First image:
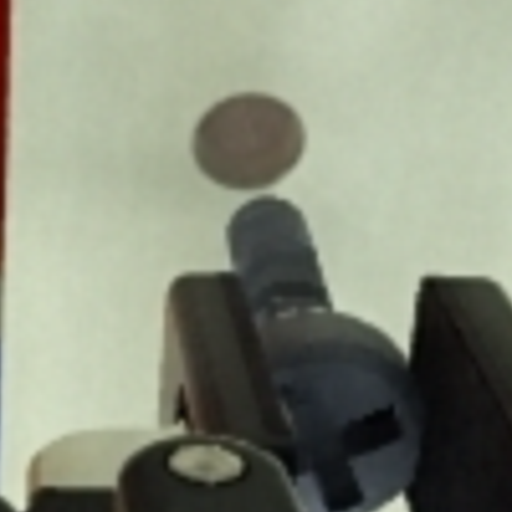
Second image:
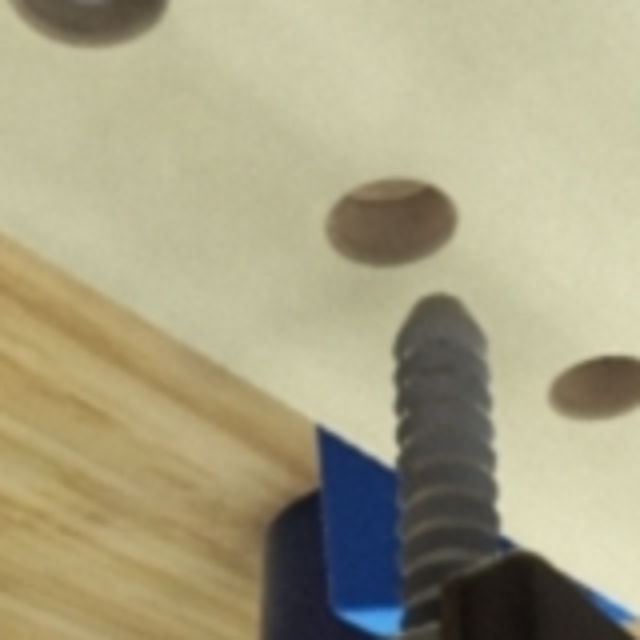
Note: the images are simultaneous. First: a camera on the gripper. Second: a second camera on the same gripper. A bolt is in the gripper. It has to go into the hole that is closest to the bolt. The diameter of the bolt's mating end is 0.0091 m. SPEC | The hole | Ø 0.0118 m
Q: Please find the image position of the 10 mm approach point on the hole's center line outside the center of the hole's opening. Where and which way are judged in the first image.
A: (256, 186)

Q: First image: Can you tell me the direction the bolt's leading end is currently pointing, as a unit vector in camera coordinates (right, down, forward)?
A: [0.05, -0.43, 0.90]

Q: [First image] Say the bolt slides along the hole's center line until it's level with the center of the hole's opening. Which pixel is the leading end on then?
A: (256, 174)

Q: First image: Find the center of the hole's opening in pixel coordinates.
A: (248, 142)

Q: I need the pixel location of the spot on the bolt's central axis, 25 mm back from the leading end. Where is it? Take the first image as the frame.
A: (288, 318)

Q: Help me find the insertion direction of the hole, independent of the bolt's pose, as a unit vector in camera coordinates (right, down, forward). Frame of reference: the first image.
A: [0.05, -0.55, 0.84]

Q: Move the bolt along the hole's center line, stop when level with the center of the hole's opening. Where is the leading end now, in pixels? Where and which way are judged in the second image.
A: (428, 239)

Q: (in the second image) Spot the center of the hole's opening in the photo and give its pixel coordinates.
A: (392, 224)

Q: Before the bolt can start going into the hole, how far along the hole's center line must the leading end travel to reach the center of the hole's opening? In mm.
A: 9 mm

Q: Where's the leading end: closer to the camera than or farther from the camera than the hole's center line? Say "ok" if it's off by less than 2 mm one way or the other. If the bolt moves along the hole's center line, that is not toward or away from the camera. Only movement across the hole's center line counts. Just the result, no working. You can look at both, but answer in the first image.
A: farther

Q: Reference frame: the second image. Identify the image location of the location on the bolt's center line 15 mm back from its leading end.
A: (444, 433)

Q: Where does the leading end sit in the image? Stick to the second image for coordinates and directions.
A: (438, 313)

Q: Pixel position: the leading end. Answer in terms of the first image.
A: (263, 217)

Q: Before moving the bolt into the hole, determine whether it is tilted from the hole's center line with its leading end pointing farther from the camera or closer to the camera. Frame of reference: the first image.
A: farther

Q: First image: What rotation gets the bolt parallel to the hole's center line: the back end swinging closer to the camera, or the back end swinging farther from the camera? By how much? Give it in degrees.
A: 7° farther

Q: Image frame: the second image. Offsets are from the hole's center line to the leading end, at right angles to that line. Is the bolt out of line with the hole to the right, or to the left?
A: right

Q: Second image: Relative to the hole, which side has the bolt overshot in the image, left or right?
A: Right

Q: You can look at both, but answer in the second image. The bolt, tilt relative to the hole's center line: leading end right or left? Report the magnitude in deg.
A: 4° right

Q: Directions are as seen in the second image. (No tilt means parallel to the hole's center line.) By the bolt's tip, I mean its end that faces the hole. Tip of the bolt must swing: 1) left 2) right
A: 1
